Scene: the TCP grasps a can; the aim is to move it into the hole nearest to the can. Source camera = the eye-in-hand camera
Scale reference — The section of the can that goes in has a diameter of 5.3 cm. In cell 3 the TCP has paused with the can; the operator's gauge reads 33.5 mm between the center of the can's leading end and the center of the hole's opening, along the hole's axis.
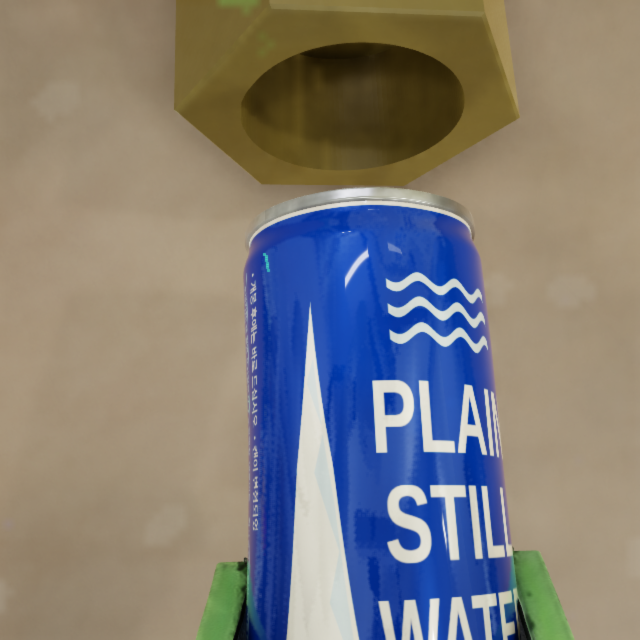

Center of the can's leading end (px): [358, 235]
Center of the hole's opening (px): [351, 115]
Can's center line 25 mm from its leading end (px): [364, 342]
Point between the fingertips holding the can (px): [380, 591]
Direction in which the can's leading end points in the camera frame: [-0.03, -0.96, 0.29]
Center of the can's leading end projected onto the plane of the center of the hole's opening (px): [350, 107]
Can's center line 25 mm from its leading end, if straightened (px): [365, 342]

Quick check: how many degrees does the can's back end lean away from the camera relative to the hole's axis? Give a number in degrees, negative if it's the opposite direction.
0

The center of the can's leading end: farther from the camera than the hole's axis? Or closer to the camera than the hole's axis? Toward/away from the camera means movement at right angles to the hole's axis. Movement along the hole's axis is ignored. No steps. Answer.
Closer
